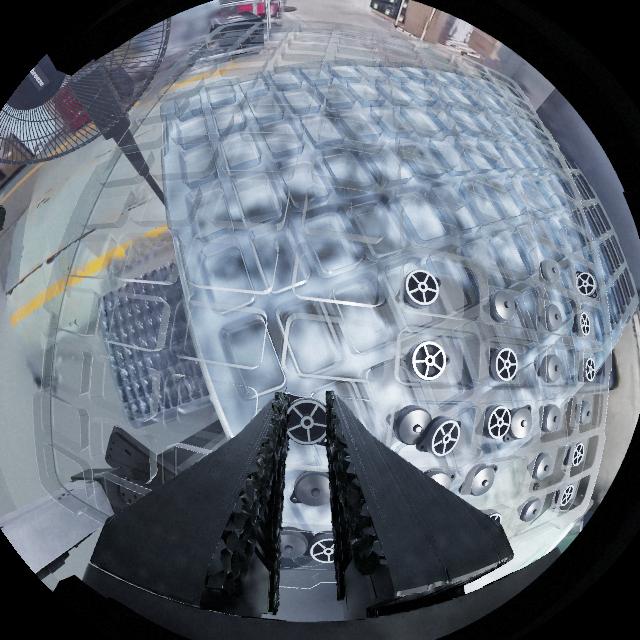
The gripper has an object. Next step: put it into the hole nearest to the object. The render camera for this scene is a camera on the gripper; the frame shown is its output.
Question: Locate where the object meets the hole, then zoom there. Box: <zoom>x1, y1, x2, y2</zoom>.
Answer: <zoom>180, 310, 410, 540</zoom>
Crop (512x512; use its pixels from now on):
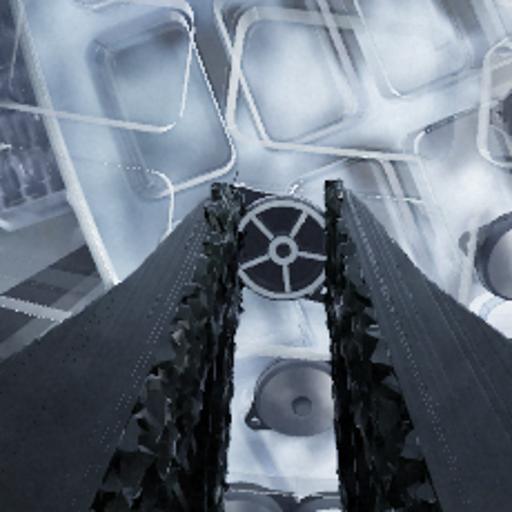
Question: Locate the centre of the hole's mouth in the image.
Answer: [323, 262]
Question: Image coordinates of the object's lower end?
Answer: [283, 244]
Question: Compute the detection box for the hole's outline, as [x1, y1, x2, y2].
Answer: [202, 178, 442, 333]
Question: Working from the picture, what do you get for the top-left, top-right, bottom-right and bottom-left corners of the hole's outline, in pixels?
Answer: [216, 178], [442, 200], [425, 333], [202, 316]
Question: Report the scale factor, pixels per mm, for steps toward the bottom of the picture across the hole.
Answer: 5.2
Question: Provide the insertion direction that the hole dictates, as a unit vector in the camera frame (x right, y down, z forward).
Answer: [-0.06, 0.17, 0.98]
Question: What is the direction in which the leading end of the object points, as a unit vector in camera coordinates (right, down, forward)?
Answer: [-0.05, 0.21, 0.98]
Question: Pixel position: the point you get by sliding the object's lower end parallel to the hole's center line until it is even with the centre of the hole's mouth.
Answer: [282, 242]
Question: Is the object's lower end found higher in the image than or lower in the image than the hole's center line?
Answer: higher
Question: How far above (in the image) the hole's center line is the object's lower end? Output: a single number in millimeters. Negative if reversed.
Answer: 4
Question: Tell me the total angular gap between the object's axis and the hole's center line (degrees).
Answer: 2
